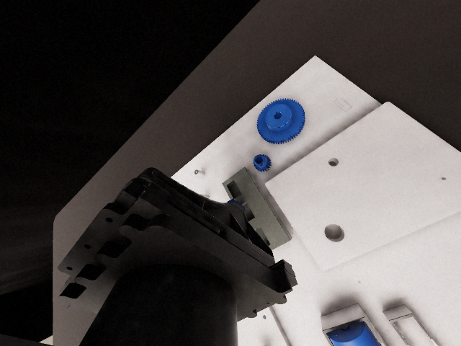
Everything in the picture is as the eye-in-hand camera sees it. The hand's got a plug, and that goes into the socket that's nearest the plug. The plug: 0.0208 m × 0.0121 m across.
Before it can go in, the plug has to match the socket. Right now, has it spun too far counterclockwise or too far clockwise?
counterclockwise

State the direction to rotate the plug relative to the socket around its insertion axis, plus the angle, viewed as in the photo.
clockwise, 14°

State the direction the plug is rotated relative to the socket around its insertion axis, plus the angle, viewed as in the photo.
counterclockwise, 14°

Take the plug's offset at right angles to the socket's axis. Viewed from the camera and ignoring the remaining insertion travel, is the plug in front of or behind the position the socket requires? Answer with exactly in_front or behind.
behind

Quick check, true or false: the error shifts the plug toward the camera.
False

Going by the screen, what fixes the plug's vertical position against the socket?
Bring it lower
